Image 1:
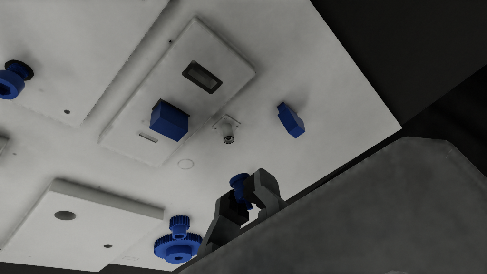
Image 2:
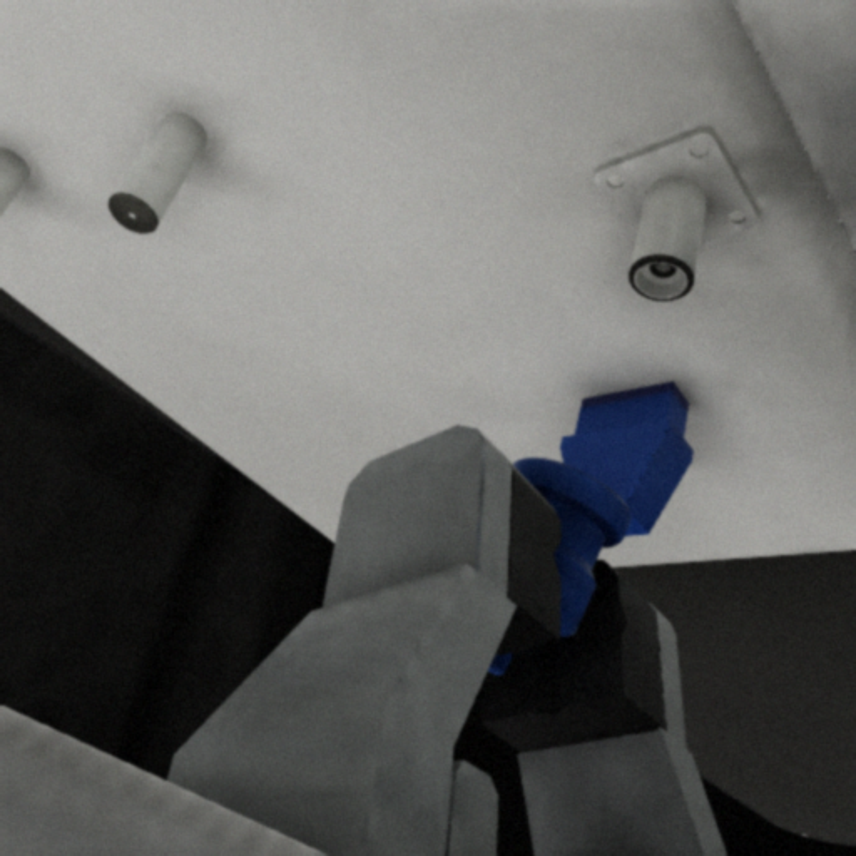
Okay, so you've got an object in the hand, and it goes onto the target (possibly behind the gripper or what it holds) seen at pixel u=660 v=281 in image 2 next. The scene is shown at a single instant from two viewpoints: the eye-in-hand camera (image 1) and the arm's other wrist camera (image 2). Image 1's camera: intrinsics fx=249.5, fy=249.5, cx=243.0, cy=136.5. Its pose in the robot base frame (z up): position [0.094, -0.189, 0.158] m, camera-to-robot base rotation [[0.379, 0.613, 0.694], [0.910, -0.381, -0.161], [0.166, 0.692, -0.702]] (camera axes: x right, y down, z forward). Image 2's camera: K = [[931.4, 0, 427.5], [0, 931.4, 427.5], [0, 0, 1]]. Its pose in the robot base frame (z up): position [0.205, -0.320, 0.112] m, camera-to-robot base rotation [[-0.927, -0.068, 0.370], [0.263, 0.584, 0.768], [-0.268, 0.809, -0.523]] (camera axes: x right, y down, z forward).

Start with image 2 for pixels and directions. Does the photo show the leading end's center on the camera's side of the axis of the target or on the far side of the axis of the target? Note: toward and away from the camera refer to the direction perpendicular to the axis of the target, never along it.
far side
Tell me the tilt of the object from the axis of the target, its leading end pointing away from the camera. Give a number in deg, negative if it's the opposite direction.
-9
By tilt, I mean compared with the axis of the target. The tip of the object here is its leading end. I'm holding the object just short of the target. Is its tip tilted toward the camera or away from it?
Toward the camera.
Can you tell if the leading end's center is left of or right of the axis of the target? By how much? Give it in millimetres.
left, 5.3 mm
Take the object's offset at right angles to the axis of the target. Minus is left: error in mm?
-5.3 mm
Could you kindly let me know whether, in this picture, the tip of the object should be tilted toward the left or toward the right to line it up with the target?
The tip should be tilted toward the left.
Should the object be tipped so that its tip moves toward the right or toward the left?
Its tip should move toward the left.
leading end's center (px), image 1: (239, 178)
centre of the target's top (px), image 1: (228, 140)
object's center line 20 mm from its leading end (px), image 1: (249, 205)
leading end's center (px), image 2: (571, 490)
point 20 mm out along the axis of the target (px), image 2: (637, 403)
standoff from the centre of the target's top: 32.6 mm
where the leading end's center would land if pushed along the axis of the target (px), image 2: (617, 283)
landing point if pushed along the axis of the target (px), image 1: (232, 144)
